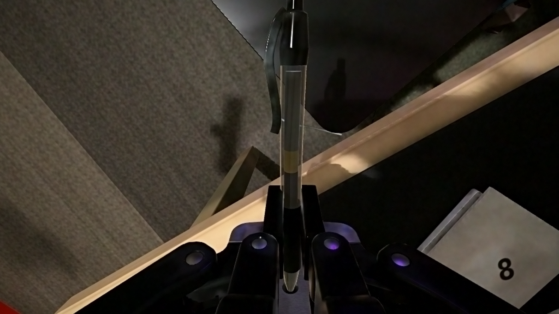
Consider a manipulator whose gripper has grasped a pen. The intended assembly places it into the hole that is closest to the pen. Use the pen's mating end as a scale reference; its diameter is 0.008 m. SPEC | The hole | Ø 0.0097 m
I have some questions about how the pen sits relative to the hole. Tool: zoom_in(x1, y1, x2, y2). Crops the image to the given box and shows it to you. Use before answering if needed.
zoom_in(230, 194, 350, 314)
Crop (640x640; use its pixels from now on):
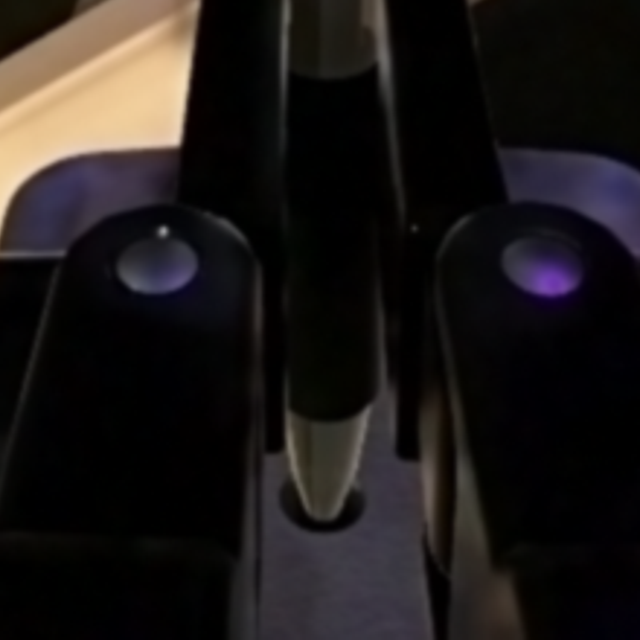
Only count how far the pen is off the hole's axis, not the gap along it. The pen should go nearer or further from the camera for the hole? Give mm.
Further, 8.4 mm.
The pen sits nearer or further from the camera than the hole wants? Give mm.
Nearer, 8.4 mm.
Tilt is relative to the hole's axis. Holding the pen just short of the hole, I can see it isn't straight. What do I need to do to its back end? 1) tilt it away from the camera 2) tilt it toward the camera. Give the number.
1
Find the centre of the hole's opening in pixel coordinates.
[322, 498]
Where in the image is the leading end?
[323, 506]
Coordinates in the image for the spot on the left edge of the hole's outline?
[278, 496]
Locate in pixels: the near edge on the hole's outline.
[321, 533]
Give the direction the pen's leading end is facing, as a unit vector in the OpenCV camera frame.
[0.01, 0.93, 0.37]
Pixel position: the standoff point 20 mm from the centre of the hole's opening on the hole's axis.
[325, 345]
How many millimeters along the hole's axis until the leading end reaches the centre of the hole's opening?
7.0 mm
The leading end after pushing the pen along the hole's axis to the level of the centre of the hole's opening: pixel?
[322, 560]
